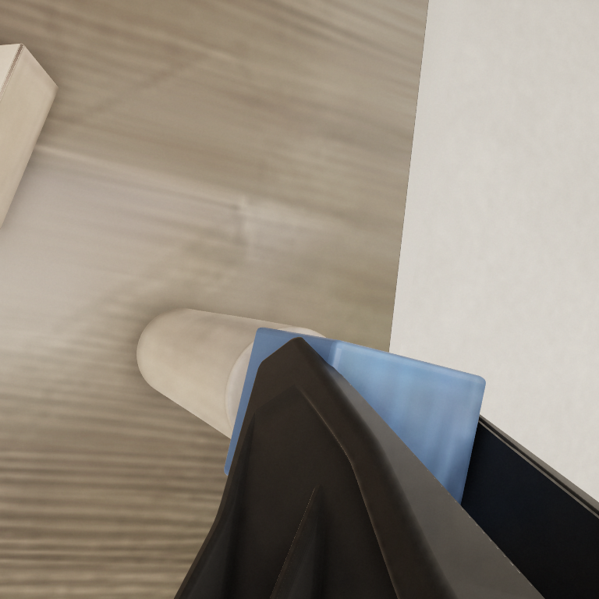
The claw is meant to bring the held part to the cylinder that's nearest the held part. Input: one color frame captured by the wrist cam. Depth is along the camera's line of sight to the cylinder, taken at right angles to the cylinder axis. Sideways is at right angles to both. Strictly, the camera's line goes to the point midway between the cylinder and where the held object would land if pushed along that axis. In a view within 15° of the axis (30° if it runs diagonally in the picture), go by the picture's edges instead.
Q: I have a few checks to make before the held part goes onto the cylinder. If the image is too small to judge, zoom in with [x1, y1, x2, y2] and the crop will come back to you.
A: [90, 200, 450, 560]
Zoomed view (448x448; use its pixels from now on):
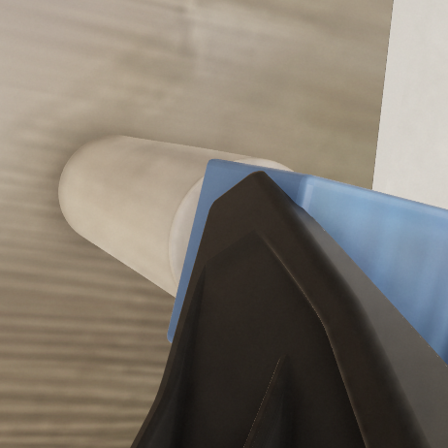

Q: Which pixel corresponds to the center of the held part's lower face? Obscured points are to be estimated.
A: (273, 264)

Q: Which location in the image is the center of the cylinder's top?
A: (251, 242)

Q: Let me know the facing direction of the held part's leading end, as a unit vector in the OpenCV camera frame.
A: [-0.45, -0.03, 0.89]

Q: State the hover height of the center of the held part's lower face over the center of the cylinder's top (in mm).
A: 17.6

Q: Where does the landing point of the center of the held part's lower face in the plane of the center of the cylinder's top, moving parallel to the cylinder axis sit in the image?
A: (227, 245)

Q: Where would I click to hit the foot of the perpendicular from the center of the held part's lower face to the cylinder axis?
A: (299, 260)

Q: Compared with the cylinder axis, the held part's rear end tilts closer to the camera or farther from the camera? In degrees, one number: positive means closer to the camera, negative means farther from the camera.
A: -1

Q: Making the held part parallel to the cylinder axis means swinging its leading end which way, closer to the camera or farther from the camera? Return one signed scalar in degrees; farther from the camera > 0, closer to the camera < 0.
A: 1

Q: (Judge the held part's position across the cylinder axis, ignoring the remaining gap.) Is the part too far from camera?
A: No

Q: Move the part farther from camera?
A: Yes

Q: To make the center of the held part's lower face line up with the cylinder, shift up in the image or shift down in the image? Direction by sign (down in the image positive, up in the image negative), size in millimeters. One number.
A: -2.0

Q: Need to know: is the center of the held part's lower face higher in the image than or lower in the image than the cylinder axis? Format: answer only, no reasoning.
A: Lower
